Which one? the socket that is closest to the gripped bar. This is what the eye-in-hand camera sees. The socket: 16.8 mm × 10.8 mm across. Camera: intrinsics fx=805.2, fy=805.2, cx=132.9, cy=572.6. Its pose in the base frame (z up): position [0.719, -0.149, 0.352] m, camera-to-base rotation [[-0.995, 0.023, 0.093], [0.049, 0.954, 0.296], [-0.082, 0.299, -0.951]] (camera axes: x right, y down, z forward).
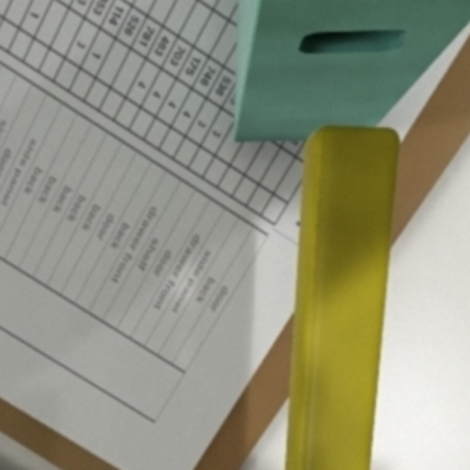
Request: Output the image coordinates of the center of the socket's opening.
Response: [352, 42]

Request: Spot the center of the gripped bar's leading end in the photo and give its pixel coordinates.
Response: [352, 129]

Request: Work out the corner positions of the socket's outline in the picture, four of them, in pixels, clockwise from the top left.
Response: [304, 32], [414, 29], [397, 51], [296, 54]

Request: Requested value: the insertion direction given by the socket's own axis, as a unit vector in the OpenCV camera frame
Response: [0.00, -0.95, -0.30]

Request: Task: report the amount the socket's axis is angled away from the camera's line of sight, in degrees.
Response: 75

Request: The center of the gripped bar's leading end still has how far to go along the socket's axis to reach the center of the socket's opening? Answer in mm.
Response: 12.3 mm

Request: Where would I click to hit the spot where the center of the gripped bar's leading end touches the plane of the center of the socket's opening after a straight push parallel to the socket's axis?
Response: [358, 45]

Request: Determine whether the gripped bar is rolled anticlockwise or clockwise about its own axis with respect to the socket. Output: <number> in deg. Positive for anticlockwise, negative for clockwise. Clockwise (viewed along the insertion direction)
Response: -13

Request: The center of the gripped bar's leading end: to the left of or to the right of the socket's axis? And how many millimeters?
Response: 1.0 mm right

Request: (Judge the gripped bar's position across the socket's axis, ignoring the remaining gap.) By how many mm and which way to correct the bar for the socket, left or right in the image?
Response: 1.0 mm left

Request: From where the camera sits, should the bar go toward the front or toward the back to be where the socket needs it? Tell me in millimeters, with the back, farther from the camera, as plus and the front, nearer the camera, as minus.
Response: -1.9 mm

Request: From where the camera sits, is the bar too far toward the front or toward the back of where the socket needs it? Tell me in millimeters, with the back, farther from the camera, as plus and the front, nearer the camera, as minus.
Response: +1.9 mm

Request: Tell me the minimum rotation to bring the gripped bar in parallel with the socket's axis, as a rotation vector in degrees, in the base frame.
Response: [0, 0, 1]

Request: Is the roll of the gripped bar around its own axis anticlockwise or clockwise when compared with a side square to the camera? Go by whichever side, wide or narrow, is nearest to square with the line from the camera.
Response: clockwise

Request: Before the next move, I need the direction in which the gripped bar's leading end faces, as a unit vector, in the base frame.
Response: [-0.05, -1.00, -0.01]

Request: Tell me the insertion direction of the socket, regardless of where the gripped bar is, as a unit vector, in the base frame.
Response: [-0.04, -1.00, 0.00]

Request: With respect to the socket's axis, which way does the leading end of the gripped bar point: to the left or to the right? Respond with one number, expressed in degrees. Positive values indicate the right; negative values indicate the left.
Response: 0

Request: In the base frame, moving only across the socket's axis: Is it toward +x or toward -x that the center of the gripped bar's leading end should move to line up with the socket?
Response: +x
